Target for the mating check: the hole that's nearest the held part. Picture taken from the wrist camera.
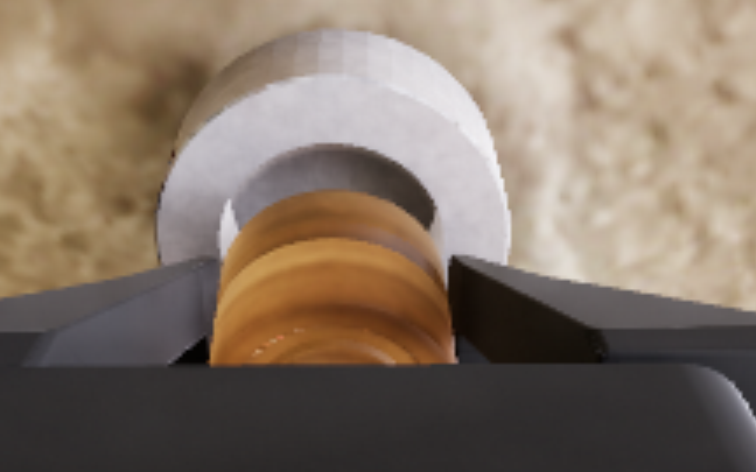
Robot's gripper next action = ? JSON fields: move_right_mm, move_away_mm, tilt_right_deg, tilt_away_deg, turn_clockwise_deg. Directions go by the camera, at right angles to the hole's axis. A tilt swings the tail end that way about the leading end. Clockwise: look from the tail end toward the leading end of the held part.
{"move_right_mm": -0.4, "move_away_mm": -2.0, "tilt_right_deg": -1, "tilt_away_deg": -7, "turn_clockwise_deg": 0}
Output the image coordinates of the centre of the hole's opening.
(331, 246)
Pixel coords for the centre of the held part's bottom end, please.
(332, 277)
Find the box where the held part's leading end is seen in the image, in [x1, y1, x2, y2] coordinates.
[223, 185, 441, 357]
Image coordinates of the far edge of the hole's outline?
(328, 337)
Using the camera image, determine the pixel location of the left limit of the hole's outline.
(219, 242)
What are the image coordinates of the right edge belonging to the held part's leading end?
(442, 279)
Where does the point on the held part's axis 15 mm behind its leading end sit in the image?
(332, 343)
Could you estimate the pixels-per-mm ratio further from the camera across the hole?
5.6
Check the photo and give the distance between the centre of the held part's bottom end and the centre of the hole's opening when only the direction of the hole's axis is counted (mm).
5.9 mm
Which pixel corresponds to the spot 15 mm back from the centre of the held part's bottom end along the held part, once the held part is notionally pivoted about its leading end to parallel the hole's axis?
(330, 334)
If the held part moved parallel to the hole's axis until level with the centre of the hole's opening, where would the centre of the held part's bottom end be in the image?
(333, 257)
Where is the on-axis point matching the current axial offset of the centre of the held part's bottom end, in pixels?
(330, 266)
